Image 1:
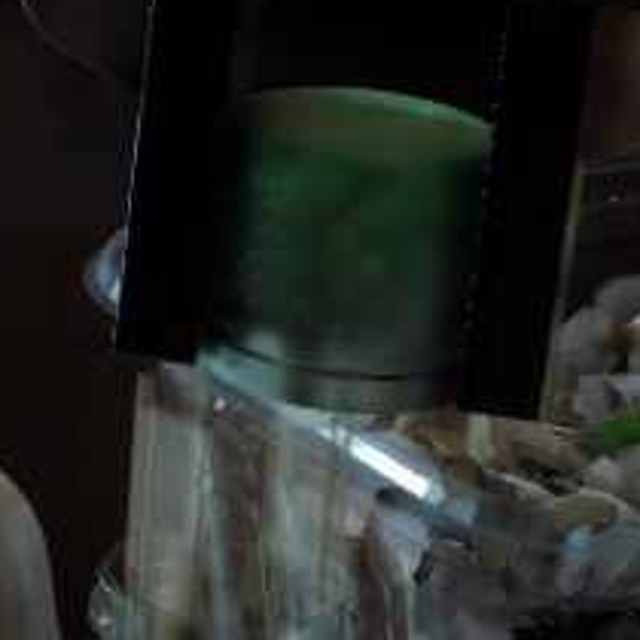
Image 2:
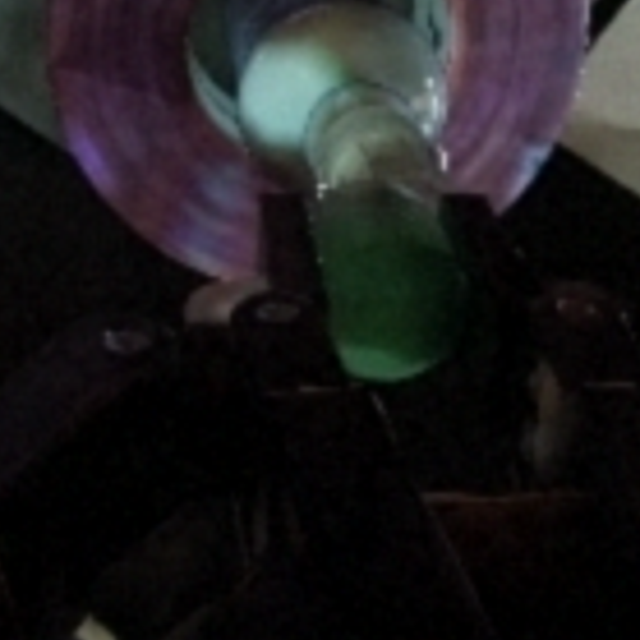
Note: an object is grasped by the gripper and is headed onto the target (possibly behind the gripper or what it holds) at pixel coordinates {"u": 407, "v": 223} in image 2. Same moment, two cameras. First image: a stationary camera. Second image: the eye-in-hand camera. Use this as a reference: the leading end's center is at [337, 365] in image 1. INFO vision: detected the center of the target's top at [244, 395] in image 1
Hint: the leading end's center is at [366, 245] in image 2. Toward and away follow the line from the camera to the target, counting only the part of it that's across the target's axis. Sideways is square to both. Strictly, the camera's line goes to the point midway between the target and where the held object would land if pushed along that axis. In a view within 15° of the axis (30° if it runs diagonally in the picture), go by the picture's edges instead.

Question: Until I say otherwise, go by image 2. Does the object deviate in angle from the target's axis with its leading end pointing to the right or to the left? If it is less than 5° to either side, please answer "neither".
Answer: neither
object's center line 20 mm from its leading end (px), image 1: [362, 152]
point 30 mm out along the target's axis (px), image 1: [269, 74]
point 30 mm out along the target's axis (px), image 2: [454, 309]
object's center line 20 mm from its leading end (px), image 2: [387, 304]
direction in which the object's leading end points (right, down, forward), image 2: [-0.06, -0.34, 0.94]
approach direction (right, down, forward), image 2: [-0.08, -0.33, 0.94]
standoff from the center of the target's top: 3.0 mm
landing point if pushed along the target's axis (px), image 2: [362, 237]
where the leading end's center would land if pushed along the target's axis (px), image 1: [334, 397]
